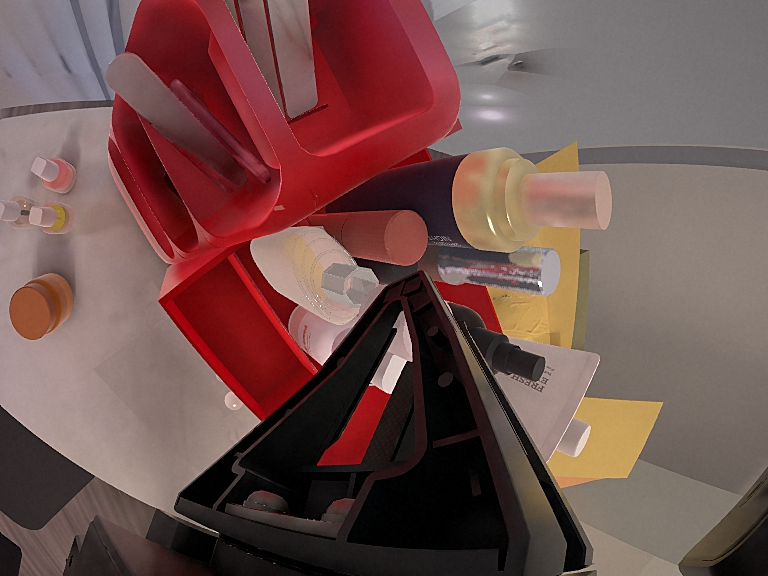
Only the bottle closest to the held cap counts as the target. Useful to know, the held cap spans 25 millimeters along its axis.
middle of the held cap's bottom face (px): (385, 315)
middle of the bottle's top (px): (361, 288)
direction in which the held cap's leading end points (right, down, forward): [-0.55, -0.11, 0.83]
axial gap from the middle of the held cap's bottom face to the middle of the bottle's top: 18.9 mm
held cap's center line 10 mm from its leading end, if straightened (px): (403, 322)
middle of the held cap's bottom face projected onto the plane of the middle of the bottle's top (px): (356, 304)
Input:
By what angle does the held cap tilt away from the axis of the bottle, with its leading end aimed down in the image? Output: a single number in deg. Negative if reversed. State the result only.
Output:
2
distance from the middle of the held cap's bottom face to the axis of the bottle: 6.5 mm
